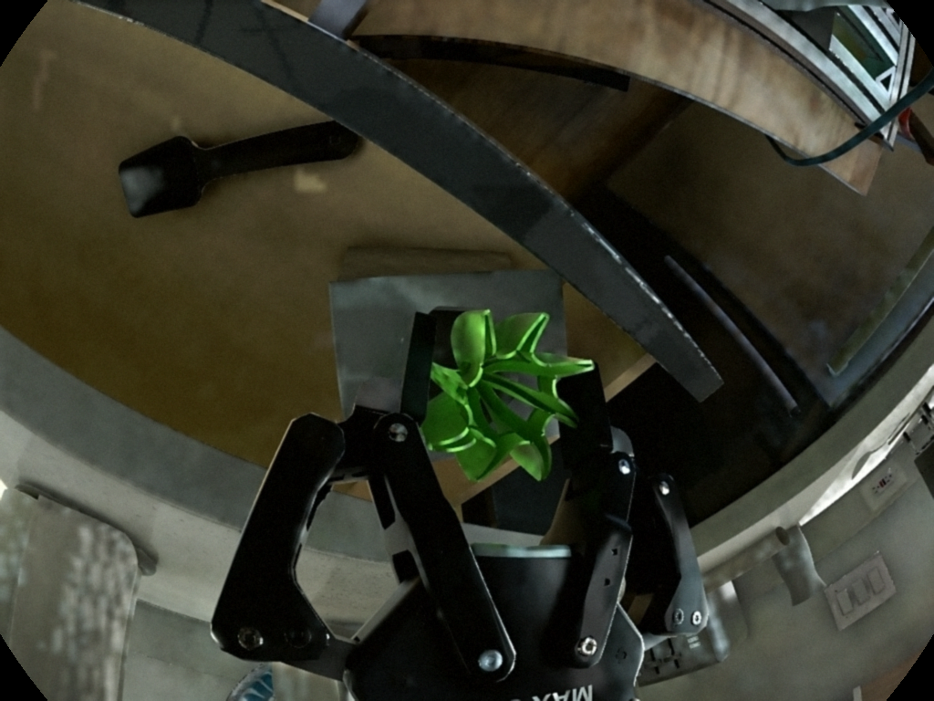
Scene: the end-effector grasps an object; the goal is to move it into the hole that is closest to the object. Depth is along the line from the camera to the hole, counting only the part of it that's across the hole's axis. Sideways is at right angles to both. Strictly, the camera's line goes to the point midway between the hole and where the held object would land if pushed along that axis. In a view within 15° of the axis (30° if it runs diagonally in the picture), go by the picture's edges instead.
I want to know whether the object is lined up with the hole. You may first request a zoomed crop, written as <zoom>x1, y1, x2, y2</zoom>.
<zoom>360, 250, 570, 460</zoom>
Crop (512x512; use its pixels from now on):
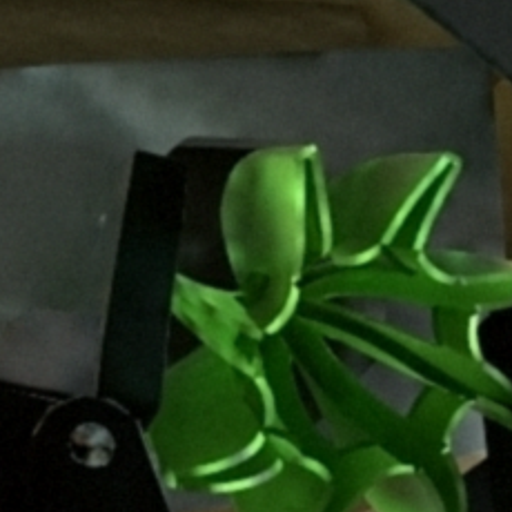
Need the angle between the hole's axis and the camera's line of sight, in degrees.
18 degrees
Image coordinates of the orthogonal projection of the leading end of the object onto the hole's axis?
(254, 297)
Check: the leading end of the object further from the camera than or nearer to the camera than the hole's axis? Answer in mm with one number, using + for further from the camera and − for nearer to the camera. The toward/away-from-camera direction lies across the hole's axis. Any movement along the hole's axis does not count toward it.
2.4
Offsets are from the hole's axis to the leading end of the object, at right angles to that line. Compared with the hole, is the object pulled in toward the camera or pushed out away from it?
Pushed out
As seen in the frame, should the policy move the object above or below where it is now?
Above
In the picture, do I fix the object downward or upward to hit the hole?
Fix it upward in the picture.
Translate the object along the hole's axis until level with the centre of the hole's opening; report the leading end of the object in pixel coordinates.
(256, 301)
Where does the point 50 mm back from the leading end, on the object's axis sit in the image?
(384, 375)
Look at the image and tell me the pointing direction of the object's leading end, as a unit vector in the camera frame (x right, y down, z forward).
[-0.30, -0.12, 0.95]
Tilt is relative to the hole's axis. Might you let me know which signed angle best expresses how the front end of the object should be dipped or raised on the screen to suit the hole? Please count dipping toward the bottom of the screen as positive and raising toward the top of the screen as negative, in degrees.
+4°
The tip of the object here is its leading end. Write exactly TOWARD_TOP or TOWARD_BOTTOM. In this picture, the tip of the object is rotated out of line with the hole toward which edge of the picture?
TOWARD_TOP
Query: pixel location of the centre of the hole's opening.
(245, 294)
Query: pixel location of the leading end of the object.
(265, 305)
